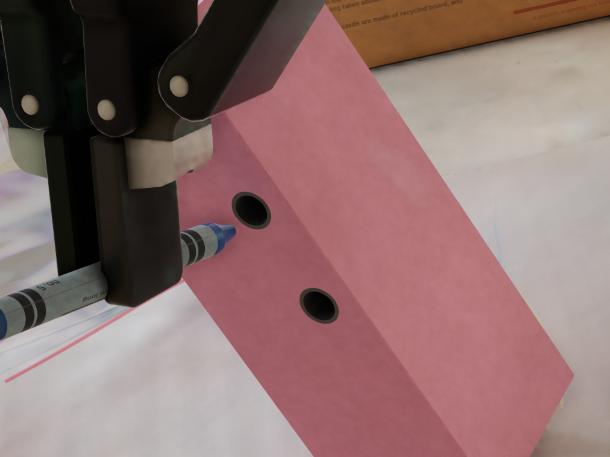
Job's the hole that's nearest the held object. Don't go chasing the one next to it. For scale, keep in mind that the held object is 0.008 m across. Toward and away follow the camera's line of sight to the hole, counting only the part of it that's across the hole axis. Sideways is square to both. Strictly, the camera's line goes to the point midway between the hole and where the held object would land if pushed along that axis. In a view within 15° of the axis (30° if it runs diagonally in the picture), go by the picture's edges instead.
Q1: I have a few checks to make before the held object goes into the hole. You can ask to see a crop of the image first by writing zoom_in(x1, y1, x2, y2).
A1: zoom_in(140, 140, 320, 320)
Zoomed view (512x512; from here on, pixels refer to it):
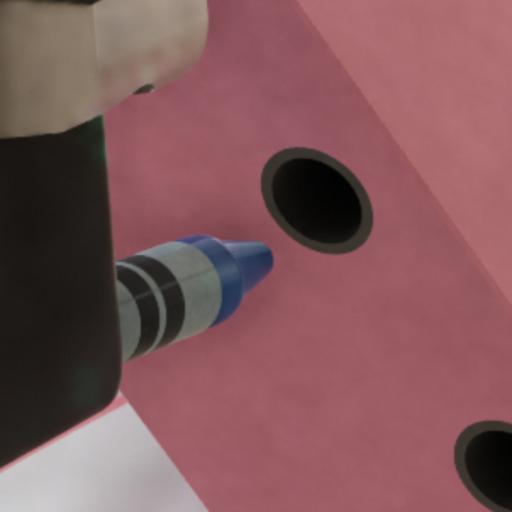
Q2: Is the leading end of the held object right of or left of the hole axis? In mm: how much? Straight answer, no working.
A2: 0.3 mm left
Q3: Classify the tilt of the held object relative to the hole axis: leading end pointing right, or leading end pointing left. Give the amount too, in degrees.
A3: 15.2 degrees right
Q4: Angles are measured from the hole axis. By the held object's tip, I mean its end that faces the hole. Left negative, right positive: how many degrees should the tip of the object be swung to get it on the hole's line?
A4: -15.2°
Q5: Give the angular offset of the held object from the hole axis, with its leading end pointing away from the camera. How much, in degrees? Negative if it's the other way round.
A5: 14.9
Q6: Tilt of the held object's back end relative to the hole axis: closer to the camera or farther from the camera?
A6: Closer
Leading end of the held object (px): (263, 257)
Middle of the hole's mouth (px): (316, 201)
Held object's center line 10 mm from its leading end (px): (200, 281)
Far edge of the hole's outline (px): (293, 227)
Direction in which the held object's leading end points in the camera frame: [0.49, -0.20, 0.85]
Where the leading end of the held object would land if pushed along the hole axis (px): (314, 199)
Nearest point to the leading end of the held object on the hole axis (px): (265, 259)
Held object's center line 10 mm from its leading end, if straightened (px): (206, 321)
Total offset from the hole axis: 0.3 mm
